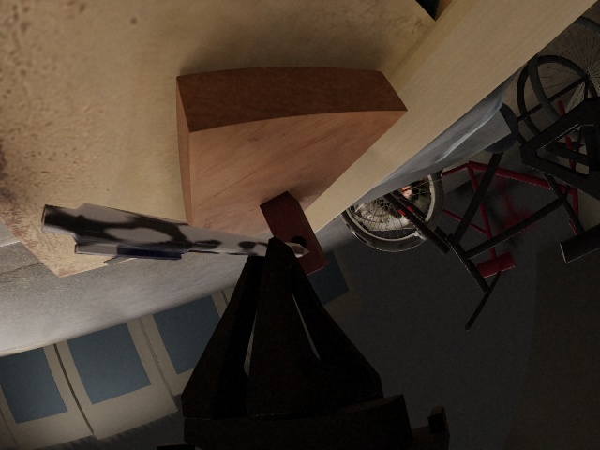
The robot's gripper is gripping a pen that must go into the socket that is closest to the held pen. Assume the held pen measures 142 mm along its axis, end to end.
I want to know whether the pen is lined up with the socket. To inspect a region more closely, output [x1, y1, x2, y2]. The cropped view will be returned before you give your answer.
[260, 200, 360, 300]
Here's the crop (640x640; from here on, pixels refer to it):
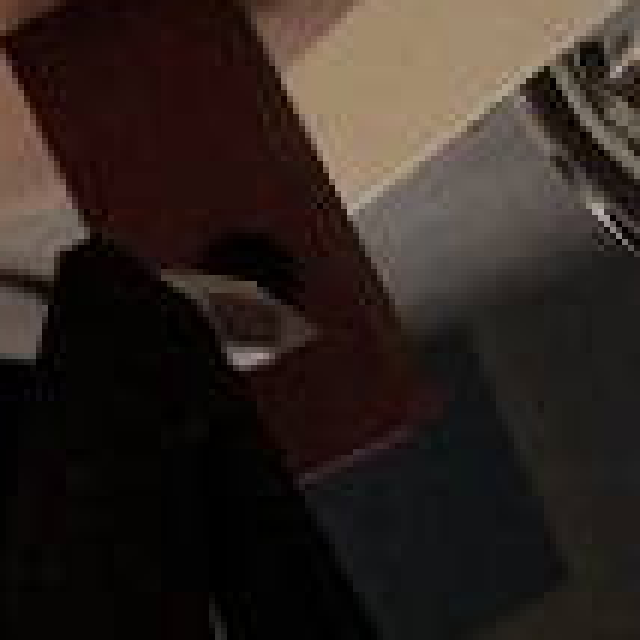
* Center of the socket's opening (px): (244, 283)
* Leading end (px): (313, 332)
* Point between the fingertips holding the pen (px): (76, 301)
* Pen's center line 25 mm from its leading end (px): (193, 321)
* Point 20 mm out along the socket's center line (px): (201, 275)
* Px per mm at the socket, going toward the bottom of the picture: 10.0
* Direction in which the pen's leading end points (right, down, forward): [0.43, 0.13, 0.89]
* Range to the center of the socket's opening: 17.1 cm
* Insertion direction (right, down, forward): [0.18, 0.10, 0.98]

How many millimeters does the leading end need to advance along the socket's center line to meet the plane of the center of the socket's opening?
Hard to tell when looking along the axis: about 0 to 11 mm. A look from the side would help.
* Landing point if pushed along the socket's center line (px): (317, 332)

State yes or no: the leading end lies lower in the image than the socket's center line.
Yes

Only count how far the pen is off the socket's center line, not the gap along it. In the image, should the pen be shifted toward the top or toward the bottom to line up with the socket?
Toward the top

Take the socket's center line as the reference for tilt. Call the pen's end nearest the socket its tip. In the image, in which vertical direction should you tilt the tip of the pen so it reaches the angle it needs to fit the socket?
Up

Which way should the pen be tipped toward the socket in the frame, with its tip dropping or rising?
rising

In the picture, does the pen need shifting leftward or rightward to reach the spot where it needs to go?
It needs shifting leftward.

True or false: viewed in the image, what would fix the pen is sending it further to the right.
False

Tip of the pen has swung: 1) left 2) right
2

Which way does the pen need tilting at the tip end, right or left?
Left
